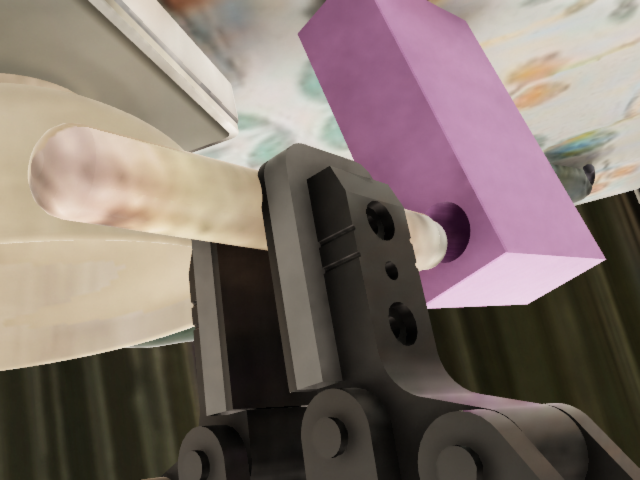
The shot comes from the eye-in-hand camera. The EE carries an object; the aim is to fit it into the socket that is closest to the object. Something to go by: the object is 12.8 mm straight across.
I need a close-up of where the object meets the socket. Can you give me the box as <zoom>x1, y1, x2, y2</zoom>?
<zoom>360, 160, 500, 300</zoom>
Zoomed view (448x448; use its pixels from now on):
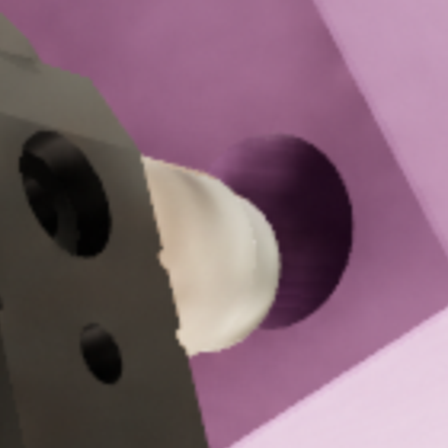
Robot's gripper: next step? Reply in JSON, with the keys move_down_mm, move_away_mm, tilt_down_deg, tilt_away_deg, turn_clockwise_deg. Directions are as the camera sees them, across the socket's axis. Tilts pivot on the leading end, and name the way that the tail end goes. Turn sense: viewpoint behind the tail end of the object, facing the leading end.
{"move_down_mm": -3.2, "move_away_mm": -2.1, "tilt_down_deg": 4, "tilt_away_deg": 0, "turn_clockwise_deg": 0}
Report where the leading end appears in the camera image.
x=219, y=273
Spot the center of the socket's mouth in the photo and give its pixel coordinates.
x=267, y=231
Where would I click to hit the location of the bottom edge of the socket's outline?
x=258, y=329
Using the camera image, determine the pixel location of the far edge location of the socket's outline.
x=186, y=225
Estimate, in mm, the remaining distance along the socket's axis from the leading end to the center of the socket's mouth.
2.2 mm
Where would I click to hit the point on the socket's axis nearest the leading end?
x=249, y=229
